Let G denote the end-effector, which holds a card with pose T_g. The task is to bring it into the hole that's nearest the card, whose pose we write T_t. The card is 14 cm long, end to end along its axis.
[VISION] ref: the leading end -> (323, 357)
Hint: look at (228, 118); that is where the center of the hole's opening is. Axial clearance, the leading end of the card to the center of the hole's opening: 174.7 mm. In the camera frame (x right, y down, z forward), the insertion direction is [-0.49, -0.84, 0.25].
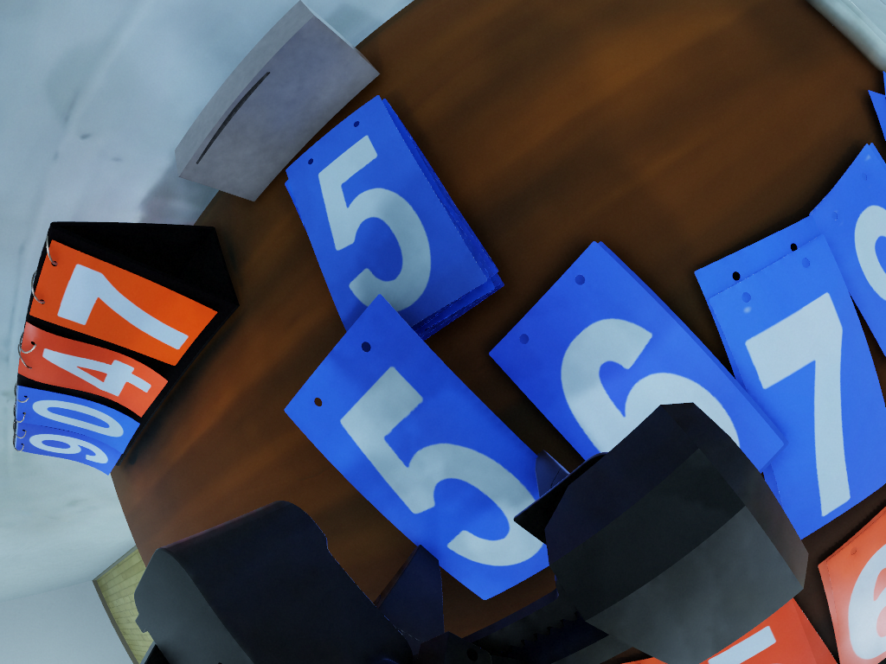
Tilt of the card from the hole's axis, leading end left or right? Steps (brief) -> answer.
Leading end at (323, 357)
50 mm back along its center line: (402, 439)
If it were straight, that would be at (374, 459)
The difference has a component of 34.8 px right
At about 2.35 px/mm, that's 34.8 / 2.35 = 14.8 mm
Its back end leans asin(14.8 / 50) = 17° that way, so its leading end points left
Answer: Left

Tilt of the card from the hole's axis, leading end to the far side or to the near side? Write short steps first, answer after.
If it were straight, the card would be seen about 71° from end-on
It's seen about 75° from end-on
Its back end leans 75 - 71 = 4° to the far side, so its leading end points to the near side
Answer: Near side

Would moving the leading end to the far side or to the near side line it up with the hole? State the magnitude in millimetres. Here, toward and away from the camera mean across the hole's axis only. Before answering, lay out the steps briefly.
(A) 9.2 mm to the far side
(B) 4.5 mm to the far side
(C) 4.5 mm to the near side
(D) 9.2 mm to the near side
Leading end at (323, 357), hole at (228, 118)
Gap along the axis ≈ 174.7 mm
Pushed straight in, it lands at (234, 127)
Its miss has a component of 10.7 px to the far side
Scale that way ≈ 1.16 px/mm
Offset = 10.7 / 1.16 = 9.2 mm
Answer: D
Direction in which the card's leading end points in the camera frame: [-0.71, -0.70, 0.09]
